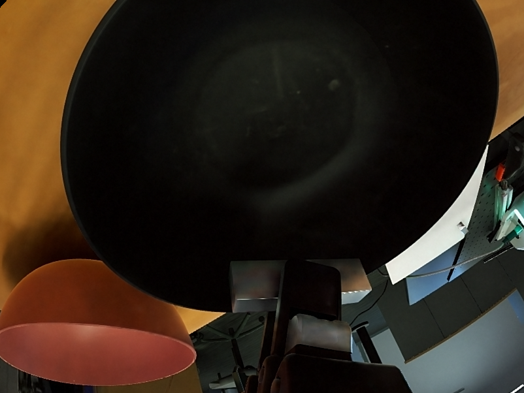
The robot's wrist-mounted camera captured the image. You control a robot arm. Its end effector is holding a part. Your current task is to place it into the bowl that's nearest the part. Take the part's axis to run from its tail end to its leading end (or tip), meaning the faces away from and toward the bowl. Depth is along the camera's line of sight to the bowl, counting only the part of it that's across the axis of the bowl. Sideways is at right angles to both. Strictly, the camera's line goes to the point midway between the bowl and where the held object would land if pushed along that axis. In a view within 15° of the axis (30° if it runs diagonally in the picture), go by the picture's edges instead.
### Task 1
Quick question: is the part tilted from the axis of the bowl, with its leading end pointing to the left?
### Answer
No
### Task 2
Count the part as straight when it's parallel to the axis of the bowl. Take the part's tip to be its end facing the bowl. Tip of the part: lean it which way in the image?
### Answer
Left
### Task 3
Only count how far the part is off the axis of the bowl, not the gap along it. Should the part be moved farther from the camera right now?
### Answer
No
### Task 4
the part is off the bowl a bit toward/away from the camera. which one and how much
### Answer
away, 24 mm
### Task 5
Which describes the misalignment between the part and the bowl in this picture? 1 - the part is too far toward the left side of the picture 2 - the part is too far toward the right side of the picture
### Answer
1
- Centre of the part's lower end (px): [297, 267]
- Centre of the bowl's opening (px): [339, 197]
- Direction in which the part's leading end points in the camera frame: [-0.19, -0.82, 0.54]
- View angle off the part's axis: 62°
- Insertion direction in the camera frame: [-0.32, -0.78, 0.55]
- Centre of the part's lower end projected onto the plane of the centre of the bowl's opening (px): [294, 260]
